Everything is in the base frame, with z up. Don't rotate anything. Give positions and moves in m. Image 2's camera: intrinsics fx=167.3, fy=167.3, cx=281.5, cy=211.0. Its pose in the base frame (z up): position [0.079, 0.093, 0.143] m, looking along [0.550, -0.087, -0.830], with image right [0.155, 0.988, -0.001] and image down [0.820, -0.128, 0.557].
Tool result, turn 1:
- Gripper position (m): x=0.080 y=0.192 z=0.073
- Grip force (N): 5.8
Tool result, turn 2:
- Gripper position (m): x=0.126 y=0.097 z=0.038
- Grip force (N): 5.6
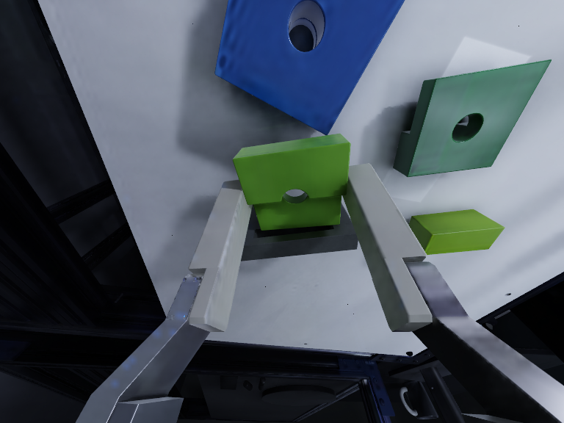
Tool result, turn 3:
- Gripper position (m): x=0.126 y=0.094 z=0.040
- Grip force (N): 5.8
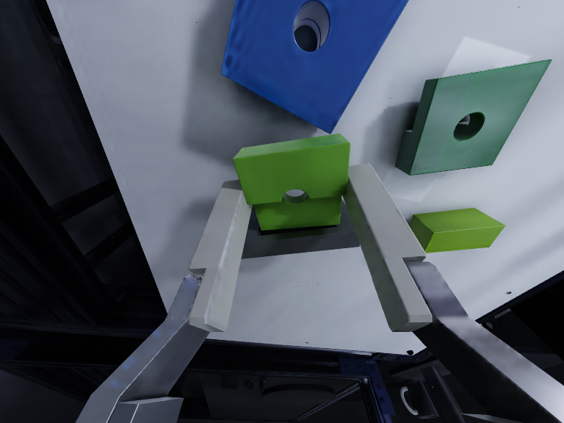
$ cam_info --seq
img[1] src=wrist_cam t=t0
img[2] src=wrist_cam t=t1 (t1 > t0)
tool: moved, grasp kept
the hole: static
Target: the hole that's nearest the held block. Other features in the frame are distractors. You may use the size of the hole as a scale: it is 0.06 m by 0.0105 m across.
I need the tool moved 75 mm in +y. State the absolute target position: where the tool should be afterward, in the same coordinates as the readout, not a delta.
x=0.126 y=0.169 z=0.040
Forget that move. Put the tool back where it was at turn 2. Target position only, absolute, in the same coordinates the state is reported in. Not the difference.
x=0.126 y=0.097 z=0.038
